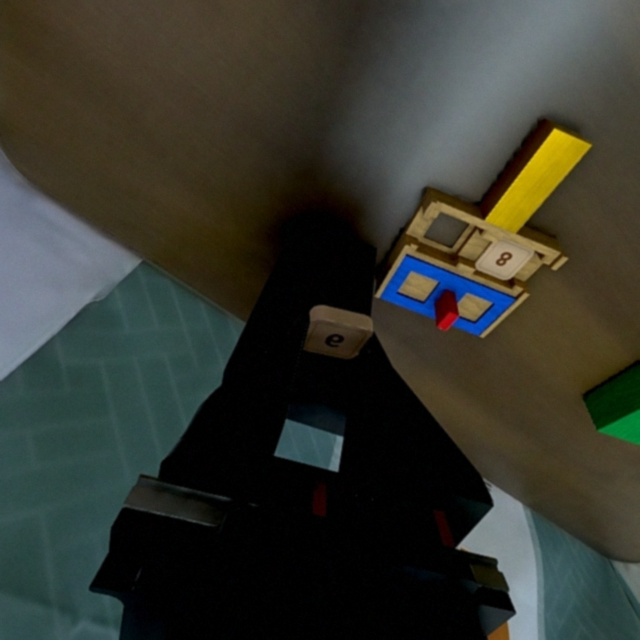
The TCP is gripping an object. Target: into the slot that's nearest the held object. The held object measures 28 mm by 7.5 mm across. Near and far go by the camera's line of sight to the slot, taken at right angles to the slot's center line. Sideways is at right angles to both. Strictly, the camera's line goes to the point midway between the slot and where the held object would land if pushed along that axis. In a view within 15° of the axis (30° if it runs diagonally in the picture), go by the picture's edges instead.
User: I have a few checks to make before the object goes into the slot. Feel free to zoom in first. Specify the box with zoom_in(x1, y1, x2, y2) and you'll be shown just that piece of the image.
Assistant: zoom_in(280, 290, 380, 390)
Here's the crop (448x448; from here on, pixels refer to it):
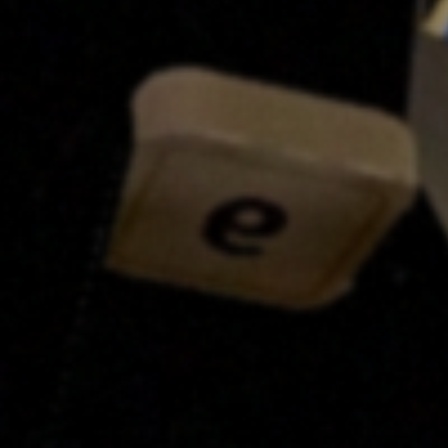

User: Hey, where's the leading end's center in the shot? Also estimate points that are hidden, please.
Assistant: (205, 262)

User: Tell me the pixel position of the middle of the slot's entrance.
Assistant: (209, 292)

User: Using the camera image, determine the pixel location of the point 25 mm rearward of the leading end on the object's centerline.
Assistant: (282, 137)

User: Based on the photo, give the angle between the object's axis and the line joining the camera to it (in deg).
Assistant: 34°

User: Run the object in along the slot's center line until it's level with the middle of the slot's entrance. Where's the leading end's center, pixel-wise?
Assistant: (200, 272)

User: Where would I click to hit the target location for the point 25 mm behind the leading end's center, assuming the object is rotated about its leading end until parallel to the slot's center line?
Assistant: (285, 110)

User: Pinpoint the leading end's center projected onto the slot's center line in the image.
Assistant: (214, 283)

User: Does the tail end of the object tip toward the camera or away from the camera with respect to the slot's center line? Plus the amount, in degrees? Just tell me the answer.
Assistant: Toward, 8°

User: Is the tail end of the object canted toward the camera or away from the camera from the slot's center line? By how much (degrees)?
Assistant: Toward, 8°

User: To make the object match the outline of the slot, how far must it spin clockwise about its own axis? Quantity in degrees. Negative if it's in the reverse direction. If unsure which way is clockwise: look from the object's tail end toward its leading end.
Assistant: 8

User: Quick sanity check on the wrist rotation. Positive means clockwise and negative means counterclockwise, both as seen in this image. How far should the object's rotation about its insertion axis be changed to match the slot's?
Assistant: 8°

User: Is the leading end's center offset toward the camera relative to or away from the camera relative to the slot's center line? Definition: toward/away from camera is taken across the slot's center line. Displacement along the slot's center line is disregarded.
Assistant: Away

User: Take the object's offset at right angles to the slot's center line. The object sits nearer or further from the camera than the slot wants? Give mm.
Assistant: Further, 2 mm.

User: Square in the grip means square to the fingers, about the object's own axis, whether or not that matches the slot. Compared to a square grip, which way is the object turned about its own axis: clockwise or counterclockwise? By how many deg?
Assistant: Counterclockwise, 6°
